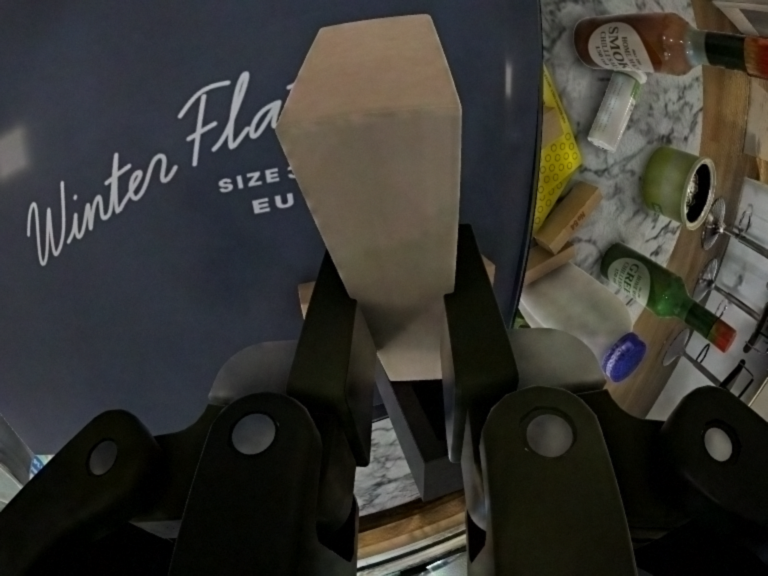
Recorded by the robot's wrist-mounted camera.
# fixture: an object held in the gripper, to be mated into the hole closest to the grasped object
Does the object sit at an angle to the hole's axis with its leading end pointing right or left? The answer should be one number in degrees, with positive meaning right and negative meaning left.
1
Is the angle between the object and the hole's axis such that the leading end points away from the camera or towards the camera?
away
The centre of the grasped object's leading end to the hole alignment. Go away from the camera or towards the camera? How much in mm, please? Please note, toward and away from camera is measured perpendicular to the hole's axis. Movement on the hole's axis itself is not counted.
1.4 mm away
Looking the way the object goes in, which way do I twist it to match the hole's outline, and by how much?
Counterclockwise, 19°
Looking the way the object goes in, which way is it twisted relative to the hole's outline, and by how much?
Clockwise, 19°
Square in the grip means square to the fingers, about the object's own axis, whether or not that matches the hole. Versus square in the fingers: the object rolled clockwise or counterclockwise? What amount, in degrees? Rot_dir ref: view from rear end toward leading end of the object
1° clockwise
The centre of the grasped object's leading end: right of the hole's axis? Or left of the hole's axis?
left
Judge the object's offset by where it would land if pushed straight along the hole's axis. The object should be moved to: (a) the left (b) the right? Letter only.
b
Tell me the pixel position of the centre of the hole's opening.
(445, 404)
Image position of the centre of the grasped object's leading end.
(416, 335)
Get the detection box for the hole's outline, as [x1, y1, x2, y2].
[410, 372, 483, 441]
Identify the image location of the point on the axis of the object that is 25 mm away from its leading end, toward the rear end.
(410, 291)
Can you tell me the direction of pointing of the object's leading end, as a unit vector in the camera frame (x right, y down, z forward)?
[0.14, 0.49, 0.86]
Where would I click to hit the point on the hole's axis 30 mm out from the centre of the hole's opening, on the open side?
(449, 333)
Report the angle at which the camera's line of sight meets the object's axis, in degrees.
22
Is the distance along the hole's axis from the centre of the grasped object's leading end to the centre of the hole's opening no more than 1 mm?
no
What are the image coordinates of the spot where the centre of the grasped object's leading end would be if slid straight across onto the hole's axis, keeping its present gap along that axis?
(449, 333)
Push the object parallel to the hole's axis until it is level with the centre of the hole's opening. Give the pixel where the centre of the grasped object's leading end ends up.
(417, 406)
